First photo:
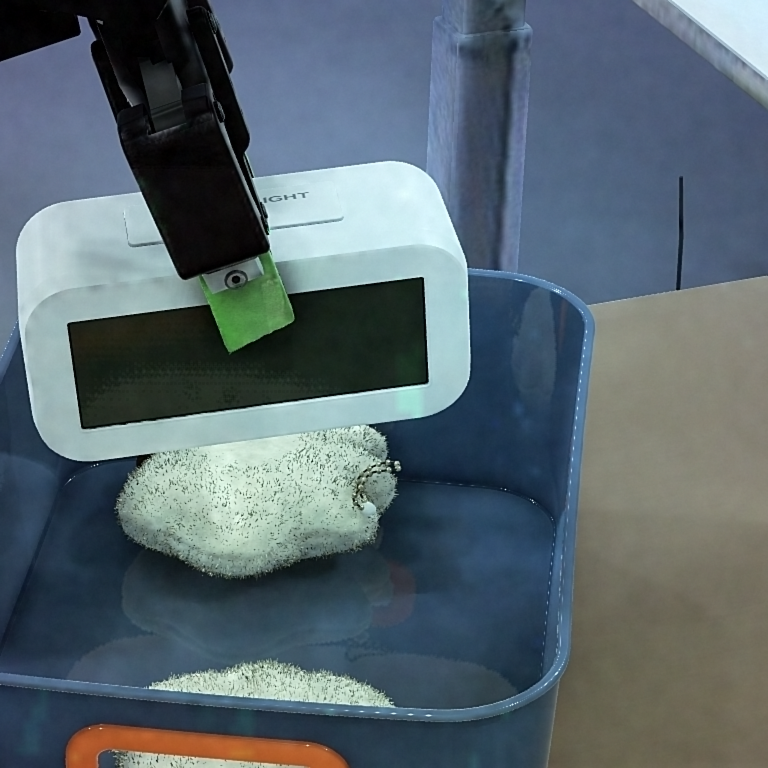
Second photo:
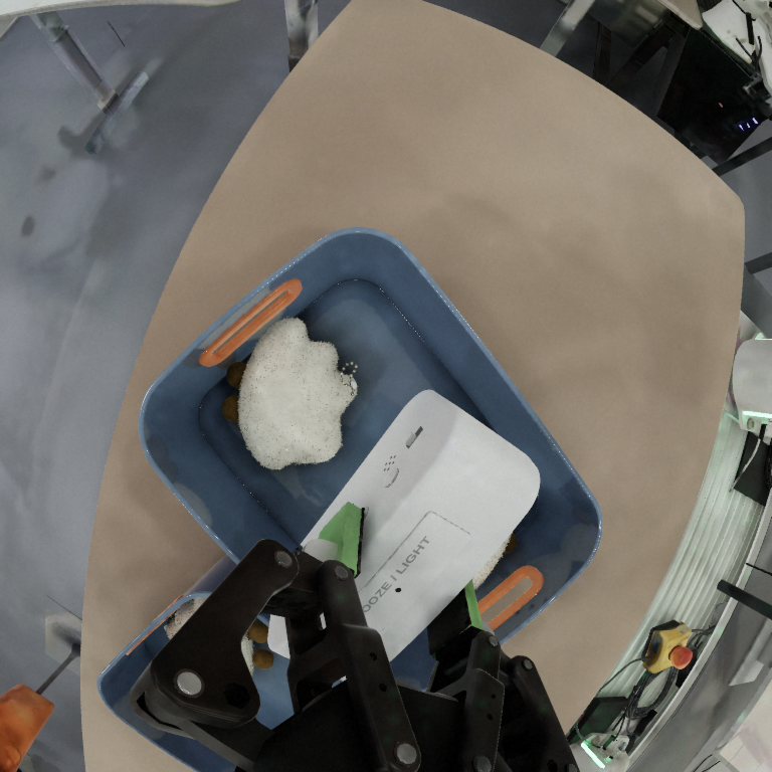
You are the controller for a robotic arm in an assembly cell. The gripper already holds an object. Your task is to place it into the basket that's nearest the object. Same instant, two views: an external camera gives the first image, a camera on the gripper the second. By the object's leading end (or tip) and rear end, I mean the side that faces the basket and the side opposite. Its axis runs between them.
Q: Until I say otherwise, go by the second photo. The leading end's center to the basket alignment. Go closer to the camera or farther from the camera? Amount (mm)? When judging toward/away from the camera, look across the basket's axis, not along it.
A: closer, 0.2 mm
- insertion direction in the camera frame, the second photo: [-0.11, 0.00, 0.99]
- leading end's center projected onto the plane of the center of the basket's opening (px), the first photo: (250, 454)
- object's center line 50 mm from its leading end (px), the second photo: (393, 561)
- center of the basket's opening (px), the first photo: (273, 460)
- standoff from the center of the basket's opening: 20.3 mm
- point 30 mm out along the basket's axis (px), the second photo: (394, 509)
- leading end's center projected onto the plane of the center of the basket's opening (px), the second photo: (374, 499)
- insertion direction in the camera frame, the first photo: [-0.03, 0.88, 0.48]
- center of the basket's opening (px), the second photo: (388, 494)
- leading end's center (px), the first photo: (250, 399)
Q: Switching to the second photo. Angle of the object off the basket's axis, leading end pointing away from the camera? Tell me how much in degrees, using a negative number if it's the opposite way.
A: -9
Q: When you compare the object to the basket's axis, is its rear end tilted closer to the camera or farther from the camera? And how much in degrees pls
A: farther, 9 deg
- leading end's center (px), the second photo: (377, 509)
